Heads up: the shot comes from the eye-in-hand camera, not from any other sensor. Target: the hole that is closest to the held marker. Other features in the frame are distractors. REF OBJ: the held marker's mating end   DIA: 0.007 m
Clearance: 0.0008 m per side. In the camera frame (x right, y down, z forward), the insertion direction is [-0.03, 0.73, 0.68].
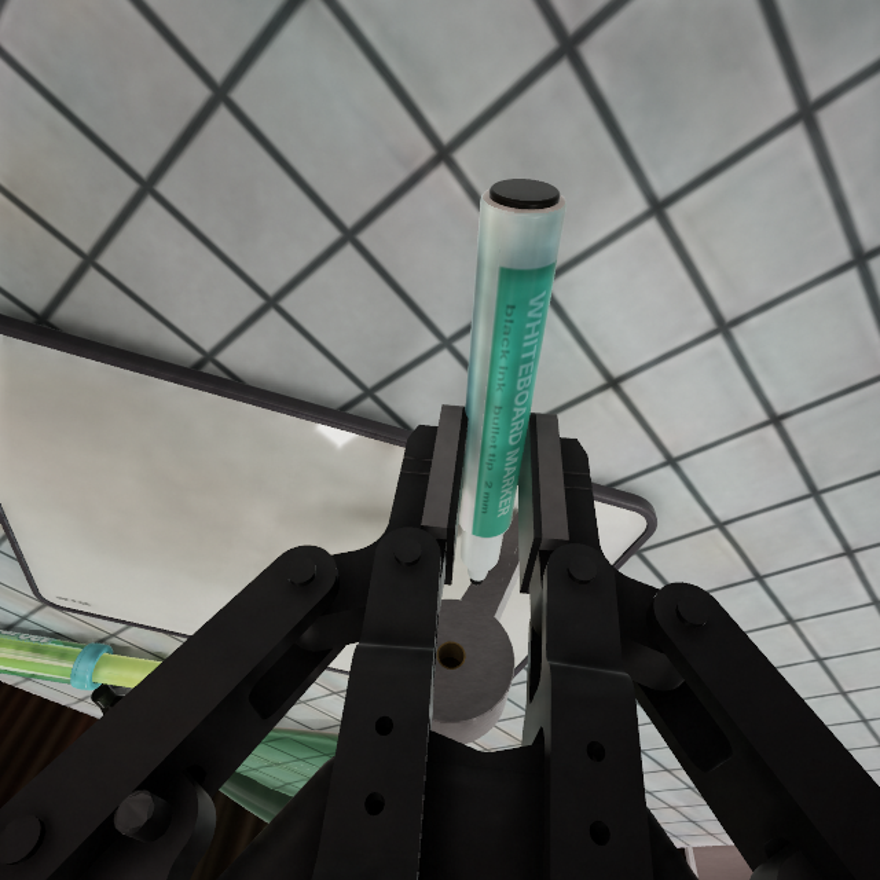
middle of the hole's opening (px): (451, 655)
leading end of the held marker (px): (475, 584)
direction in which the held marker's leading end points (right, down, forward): [-0.02, 0.73, 0.68]
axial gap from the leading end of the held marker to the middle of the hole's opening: 22.1 mm
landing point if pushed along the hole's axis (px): (471, 618)
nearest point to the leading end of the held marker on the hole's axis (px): (454, 622)

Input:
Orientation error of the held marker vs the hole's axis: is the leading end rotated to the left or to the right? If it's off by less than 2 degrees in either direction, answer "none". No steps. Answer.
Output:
none

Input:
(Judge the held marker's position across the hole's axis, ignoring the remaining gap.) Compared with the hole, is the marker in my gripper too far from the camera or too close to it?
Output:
It's too far from the camera.

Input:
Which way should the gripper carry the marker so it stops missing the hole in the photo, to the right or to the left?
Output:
It should carry it to the left.
